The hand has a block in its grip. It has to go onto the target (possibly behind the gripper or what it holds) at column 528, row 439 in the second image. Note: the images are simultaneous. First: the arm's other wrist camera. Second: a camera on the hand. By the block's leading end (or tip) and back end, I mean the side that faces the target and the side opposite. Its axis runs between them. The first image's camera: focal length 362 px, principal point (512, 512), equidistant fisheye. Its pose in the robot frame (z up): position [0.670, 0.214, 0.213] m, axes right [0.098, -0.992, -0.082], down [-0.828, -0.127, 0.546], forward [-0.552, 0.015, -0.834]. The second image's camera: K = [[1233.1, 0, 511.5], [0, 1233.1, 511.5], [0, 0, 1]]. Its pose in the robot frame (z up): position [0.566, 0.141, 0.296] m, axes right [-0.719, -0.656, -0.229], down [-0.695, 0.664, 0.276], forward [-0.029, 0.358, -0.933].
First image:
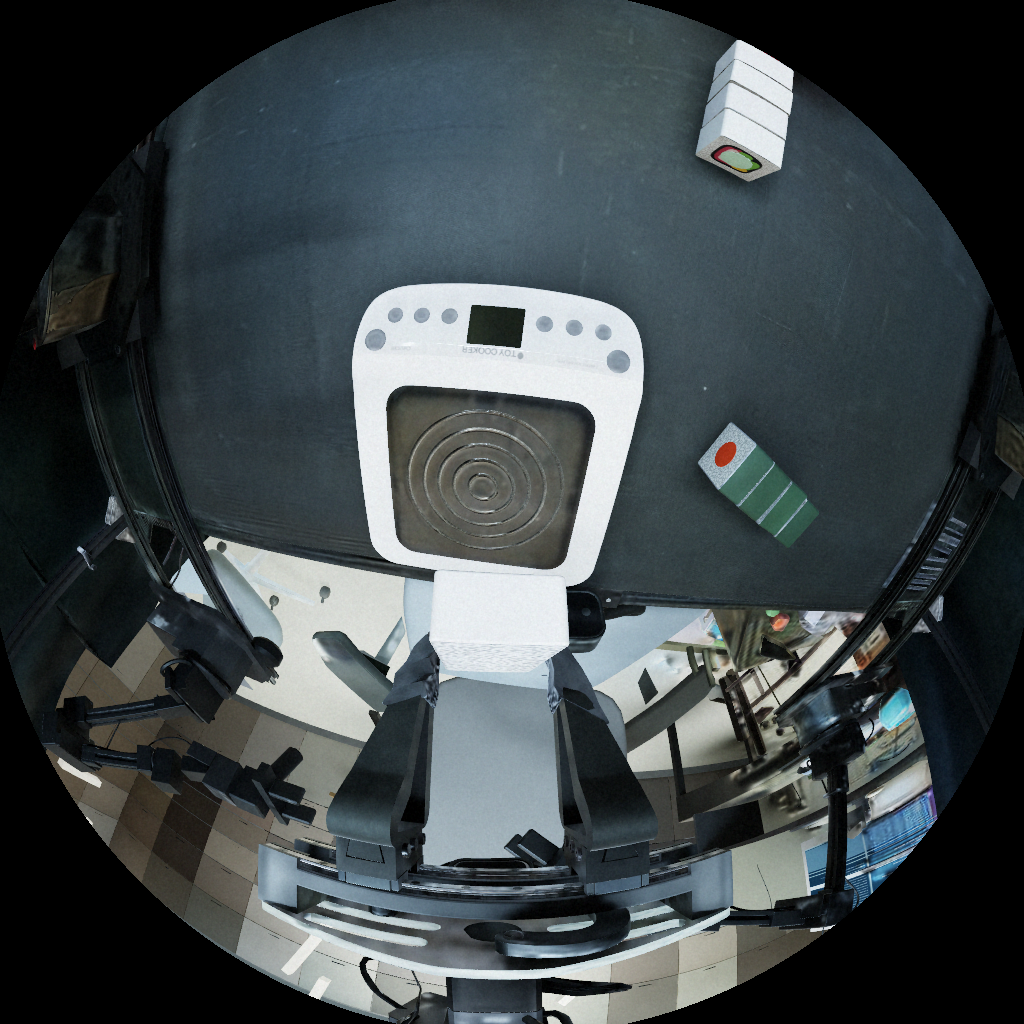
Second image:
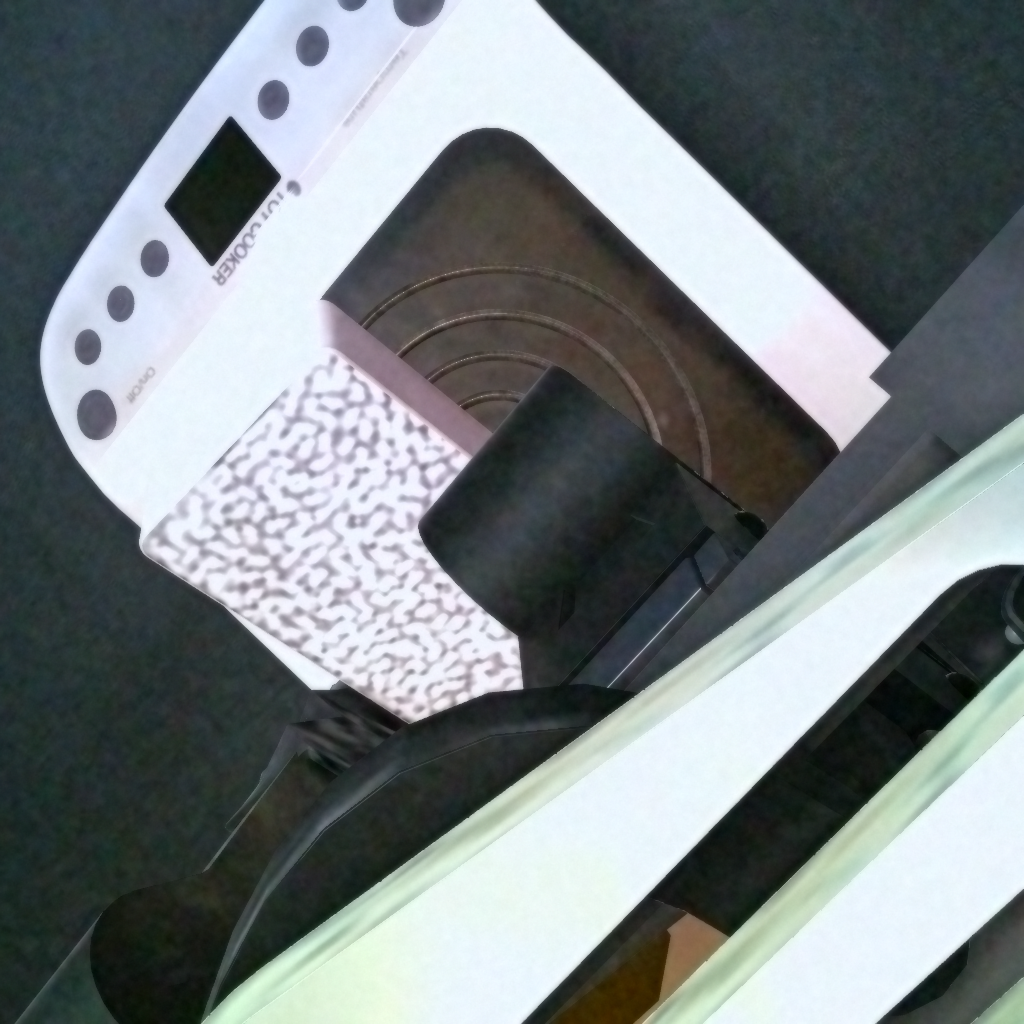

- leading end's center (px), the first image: (493, 605)
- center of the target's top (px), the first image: (499, 488)
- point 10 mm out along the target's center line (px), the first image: (497, 497)
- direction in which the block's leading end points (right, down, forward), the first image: [0.00, -0.86, 0.52]
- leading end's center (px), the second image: (419, 525)
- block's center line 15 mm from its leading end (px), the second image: (430, 575)
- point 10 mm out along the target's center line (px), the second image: (518, 450)
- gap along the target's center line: 89.7 mm
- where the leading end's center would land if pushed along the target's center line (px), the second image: (541, 408)
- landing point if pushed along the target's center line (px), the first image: (512, 486)
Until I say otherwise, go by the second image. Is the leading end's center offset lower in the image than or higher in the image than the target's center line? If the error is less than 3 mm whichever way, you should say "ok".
higher
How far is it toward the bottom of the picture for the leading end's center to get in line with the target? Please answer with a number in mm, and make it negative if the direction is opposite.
7.1
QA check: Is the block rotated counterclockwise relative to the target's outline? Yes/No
No
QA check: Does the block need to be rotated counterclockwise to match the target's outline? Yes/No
Yes
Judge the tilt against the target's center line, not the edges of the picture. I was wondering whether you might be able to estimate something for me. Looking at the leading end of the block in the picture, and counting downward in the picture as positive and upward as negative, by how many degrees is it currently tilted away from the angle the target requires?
-11.4°
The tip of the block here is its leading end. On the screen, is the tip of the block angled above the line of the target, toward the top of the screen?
Yes
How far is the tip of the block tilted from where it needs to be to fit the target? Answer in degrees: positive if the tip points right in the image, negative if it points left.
-23.1°
